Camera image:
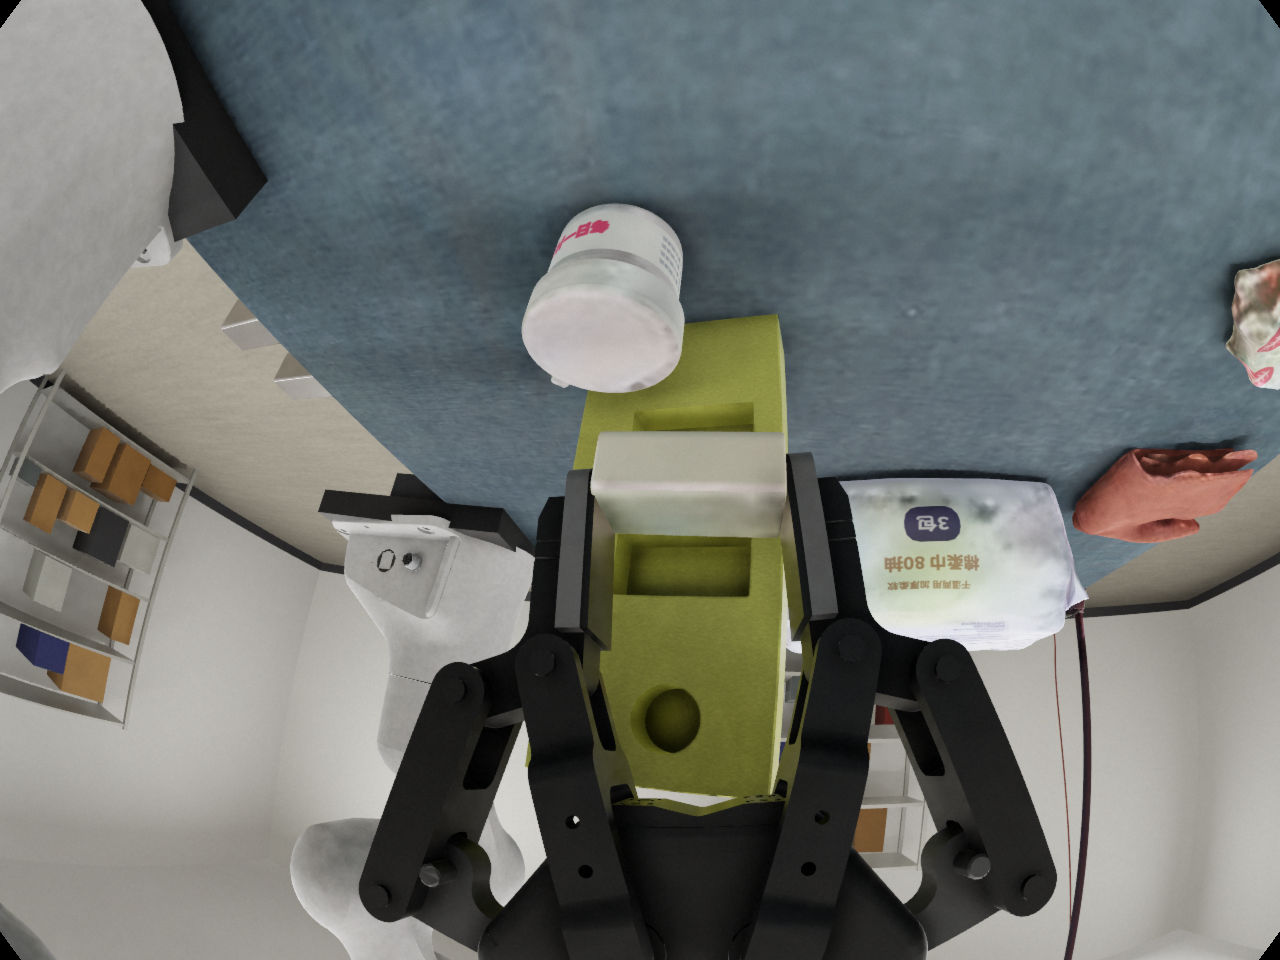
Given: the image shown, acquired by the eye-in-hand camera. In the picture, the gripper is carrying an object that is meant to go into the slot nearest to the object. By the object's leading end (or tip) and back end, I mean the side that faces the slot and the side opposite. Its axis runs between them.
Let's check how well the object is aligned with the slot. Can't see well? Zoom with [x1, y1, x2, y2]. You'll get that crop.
[550, 340, 900, 690]
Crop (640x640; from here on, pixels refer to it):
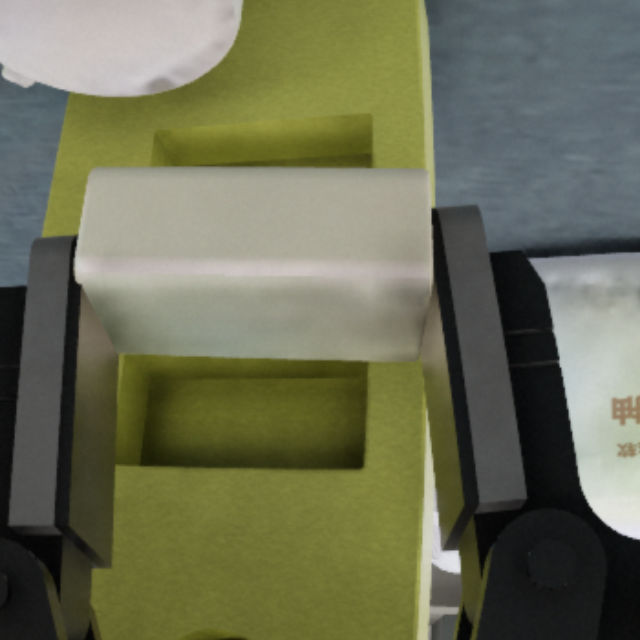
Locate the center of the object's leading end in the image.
[268, 309]
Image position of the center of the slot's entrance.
[237, 408]
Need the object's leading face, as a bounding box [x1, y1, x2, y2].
[115, 256, 417, 366]
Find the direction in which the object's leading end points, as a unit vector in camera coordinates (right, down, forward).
[0.16, 0.47, 0.87]
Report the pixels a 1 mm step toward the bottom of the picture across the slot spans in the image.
5.2
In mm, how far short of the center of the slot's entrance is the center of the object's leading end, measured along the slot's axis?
44 mm
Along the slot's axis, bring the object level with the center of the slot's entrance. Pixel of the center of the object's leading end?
[322, 409]
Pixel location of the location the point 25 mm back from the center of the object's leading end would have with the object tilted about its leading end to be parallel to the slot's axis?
[219, 222]
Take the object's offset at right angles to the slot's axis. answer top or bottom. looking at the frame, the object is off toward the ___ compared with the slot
bottom
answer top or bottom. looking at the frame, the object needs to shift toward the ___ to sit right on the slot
top
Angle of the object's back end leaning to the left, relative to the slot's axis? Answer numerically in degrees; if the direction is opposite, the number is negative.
-8.8
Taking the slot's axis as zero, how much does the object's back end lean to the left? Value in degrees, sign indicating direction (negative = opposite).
-8.8
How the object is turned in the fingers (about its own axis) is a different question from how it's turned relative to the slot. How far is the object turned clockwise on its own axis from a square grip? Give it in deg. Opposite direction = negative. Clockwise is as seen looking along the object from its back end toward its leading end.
5.9
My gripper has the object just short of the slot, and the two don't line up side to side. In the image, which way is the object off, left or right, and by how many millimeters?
Right, 15 mm
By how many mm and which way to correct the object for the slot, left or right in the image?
15 mm left
